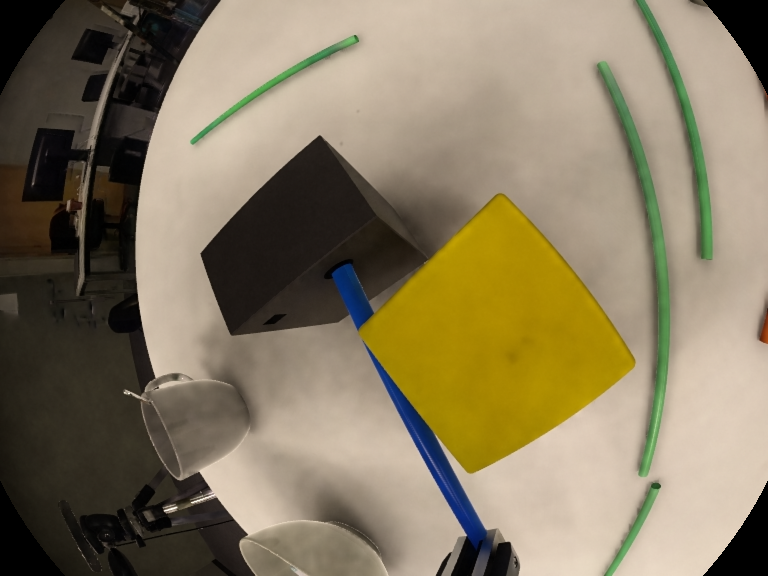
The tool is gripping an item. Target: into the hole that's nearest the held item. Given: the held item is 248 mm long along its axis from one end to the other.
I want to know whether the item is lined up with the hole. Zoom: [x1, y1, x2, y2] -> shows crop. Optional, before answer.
[300, 250, 420, 370]
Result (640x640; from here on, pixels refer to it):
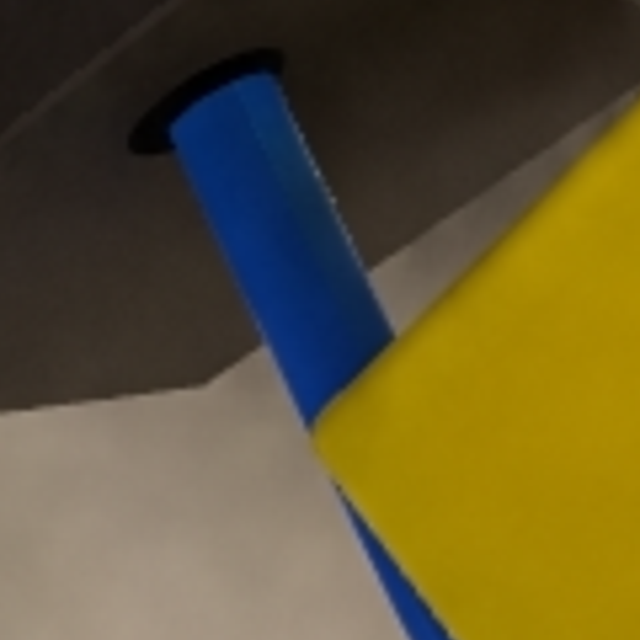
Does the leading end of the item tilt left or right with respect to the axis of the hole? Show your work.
Leading end at (220, 102)
20 mm back along its center line: (349, 370)
If it were straight, that would be at (370, 356)
The difference has a component of 24.9 px left
At about 15.38 px/mm, that's 24.9 / 15.38 = 1.6 mm
Its rear end leans asin(1.6 / 20) = 5° that way, so its leading end points right
Answer: Right
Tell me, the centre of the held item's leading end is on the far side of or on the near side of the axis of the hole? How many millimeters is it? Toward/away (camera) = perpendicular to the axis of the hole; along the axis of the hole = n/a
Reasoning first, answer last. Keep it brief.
Leading end at (220, 102), hole at (206, 103)
Gap along the axis ≈ 0.6 mm
Pushed straight in, it lands at (215, 95)
Its miss has a component of 2.1 px to the near side
Scale that way ≈ 4.94 px/mm
Offset = 2.1 / 4.94 = 0.4 mm
Answer: 0.4 mm to the near side
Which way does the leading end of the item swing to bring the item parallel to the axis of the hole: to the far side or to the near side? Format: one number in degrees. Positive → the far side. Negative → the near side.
4
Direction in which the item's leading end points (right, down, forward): [-0.45, -0.88, 0.14]
